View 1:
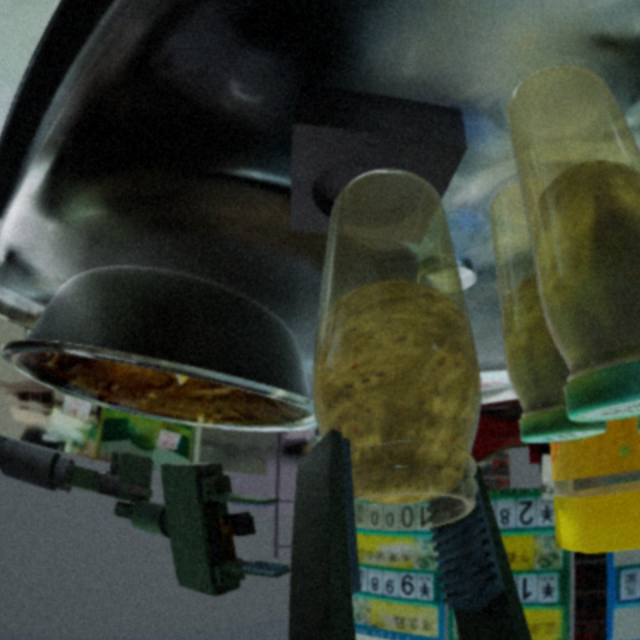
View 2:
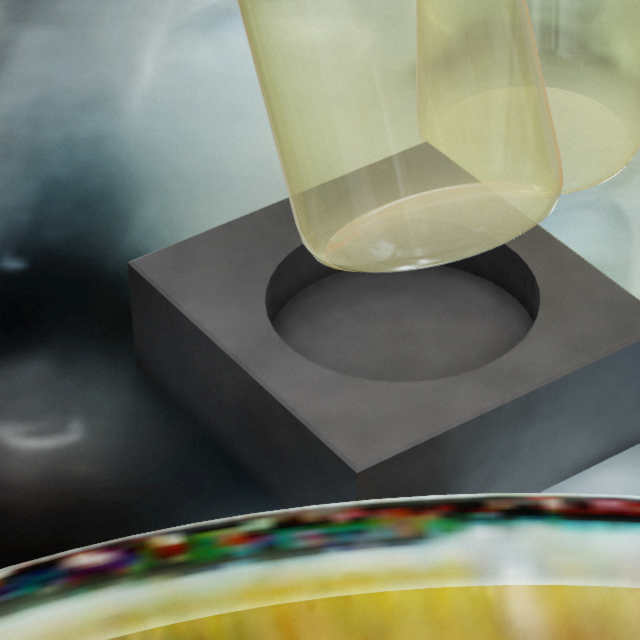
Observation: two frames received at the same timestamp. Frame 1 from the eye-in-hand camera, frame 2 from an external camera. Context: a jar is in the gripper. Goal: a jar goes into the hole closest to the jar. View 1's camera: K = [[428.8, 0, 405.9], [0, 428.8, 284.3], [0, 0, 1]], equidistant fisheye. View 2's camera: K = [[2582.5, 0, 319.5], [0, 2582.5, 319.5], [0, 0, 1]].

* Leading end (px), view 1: (387, 213)
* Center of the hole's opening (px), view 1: (366, 196)
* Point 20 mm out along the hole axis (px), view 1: (364, 225)
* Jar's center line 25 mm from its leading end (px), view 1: (389, 240)
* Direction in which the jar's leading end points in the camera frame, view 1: [-0.06, -0.68, 0.73]
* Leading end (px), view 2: (436, 226)
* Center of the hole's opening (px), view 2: (402, 296)
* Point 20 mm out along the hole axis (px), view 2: (401, 224)
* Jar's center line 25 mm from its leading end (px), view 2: (411, 124)
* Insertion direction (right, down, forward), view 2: [0.02, 0.80, 0.60]
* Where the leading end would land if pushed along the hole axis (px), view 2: (436, 271)
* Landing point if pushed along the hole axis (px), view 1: (388, 195)

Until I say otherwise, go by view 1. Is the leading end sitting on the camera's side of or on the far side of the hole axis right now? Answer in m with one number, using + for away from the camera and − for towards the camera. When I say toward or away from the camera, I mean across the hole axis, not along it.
-0.0015

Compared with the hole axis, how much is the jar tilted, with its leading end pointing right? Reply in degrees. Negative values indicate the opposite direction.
-1.5

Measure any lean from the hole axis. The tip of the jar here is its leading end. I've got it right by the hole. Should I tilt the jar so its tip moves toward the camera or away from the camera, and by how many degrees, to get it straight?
Tip toward the camera, 20.2°

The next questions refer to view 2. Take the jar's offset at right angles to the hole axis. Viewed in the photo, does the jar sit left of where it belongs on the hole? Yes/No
No

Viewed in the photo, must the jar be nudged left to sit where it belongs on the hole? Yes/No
Yes

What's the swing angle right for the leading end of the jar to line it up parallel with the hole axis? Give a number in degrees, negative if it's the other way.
-12.9

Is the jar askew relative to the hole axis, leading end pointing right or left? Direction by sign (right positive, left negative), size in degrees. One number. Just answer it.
12.9
